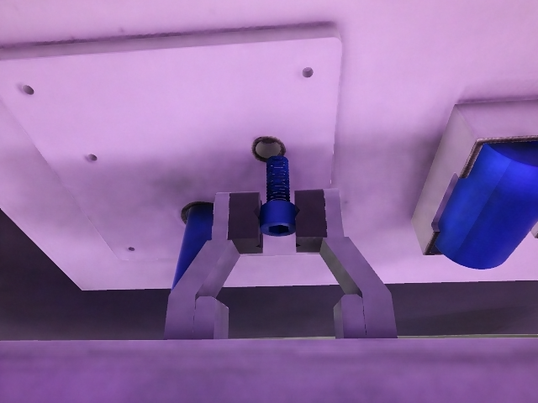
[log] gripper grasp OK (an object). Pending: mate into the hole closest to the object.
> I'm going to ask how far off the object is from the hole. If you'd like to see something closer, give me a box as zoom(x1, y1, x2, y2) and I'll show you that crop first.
zoom(210, 120, 330, 240)
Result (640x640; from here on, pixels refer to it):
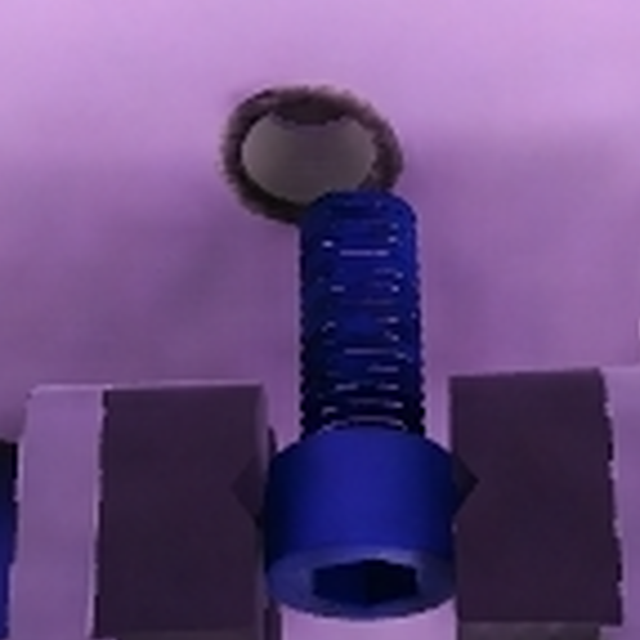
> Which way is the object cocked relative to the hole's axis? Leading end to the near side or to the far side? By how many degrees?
13° to the near side
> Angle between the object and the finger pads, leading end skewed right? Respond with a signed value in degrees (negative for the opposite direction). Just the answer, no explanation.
0
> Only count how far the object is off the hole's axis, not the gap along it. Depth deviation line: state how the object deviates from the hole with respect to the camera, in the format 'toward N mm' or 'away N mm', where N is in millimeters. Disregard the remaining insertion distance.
away 2 mm
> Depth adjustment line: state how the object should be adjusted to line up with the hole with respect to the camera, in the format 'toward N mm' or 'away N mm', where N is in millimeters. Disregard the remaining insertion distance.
toward 2 mm
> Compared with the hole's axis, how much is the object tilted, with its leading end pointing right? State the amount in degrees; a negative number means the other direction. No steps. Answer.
0
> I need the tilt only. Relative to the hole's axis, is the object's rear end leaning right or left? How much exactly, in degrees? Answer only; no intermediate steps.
0°
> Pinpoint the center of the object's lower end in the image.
(357, 217)
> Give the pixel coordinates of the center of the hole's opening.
(308, 158)
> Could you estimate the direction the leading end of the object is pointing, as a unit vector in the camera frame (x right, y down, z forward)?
[0.01, -0.87, 0.49]
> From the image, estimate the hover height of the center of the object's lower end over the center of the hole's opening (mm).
4
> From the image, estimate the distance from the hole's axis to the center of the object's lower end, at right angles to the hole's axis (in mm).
4
